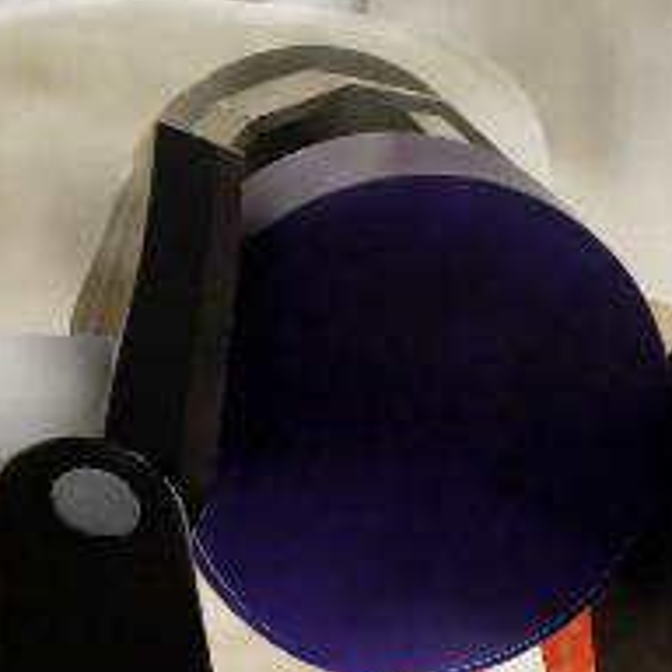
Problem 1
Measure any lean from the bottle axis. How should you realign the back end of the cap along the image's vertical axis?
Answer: Tilt it up

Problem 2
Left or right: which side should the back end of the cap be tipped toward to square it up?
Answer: Right

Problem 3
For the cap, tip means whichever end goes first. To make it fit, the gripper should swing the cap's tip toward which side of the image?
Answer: Left

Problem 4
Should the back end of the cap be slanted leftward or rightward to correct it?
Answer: It should be slanted rightward.

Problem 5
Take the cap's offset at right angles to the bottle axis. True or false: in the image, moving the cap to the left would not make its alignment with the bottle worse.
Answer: False

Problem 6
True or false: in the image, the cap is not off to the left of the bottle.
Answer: False

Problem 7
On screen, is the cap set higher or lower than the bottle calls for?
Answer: lower
